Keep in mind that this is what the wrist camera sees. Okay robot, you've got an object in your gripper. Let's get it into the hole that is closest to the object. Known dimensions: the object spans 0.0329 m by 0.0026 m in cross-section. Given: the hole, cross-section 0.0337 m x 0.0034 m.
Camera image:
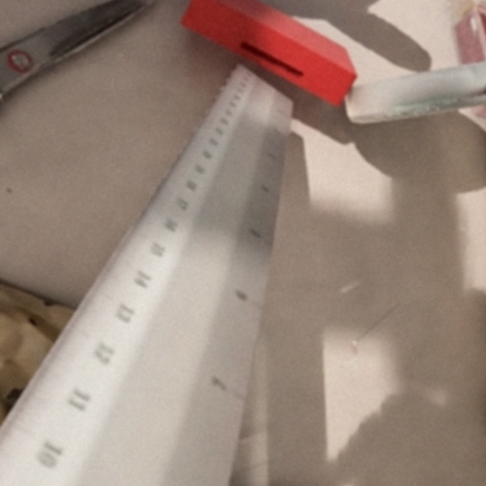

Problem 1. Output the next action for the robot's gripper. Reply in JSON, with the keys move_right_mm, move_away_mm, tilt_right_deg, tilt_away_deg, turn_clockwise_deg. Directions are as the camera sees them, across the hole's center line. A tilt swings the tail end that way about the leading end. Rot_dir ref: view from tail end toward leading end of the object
{"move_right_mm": 2.4, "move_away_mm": -12.0, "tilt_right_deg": 3, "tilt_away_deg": 4, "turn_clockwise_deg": -7}
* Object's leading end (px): (264, 84)
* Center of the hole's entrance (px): (272, 59)
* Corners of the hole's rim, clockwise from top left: (242, 40), (304, 73), (300, 79), (239, 46)
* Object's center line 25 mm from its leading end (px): (259, 98)
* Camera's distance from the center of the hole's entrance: 24.5 cm
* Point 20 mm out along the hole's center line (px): (271, 72)
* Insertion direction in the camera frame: [0.16, -0.40, 0.90]
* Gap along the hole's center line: 2.1 mm
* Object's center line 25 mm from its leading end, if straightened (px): (262, 103)
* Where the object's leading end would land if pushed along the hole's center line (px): (264, 82)
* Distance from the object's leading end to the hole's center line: 12.3 mm
